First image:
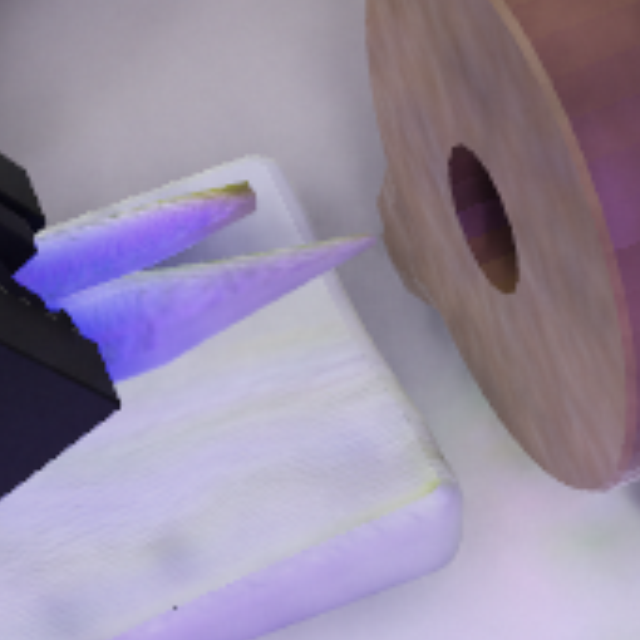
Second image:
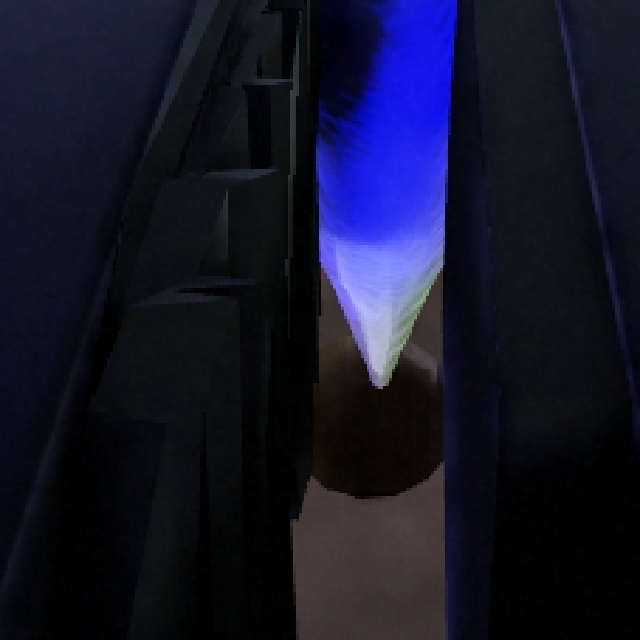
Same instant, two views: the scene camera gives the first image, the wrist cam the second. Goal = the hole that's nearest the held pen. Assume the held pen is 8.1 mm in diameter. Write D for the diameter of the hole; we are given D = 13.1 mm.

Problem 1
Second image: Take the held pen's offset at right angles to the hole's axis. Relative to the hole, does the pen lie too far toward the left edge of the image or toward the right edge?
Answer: It lies too far toward the right edge.

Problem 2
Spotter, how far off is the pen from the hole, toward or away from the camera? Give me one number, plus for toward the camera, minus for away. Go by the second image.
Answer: +1.8 mm

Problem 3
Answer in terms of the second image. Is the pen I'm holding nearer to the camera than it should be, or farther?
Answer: It's nearer than it should be.
